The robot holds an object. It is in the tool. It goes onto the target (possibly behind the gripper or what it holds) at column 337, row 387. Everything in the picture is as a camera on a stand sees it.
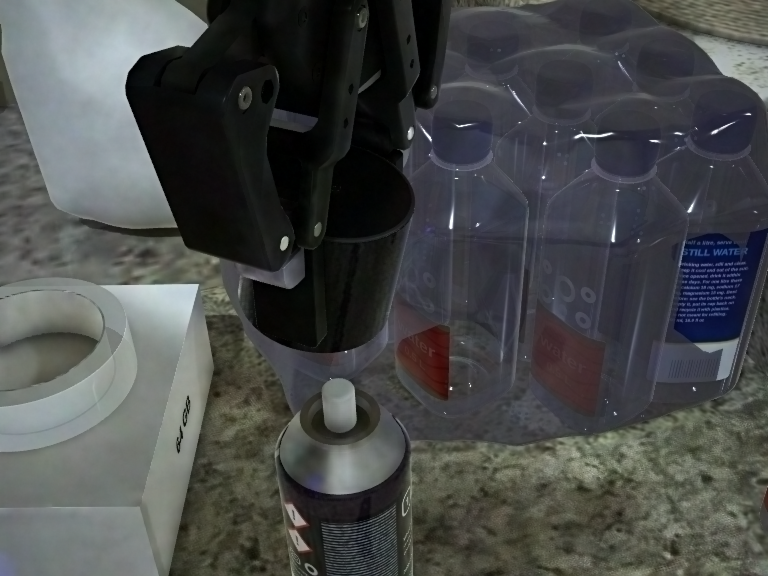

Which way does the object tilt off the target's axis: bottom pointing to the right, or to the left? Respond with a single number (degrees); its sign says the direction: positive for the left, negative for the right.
11
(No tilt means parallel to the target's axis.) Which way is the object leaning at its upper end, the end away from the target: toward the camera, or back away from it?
Toward the camera
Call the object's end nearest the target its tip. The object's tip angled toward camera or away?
away
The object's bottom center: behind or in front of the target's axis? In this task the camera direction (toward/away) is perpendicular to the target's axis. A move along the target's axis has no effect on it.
behind
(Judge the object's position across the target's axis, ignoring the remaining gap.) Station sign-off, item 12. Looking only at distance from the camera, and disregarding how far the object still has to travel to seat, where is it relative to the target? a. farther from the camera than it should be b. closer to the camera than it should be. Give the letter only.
a
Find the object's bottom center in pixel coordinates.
[314, 297]
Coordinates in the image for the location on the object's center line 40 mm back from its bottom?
[331, 205]
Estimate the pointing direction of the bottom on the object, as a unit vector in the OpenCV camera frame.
[-0.18, 0.73, 0.66]
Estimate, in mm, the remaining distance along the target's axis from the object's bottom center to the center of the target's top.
37.1 mm
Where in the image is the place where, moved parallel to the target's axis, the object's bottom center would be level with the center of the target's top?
[321, 377]
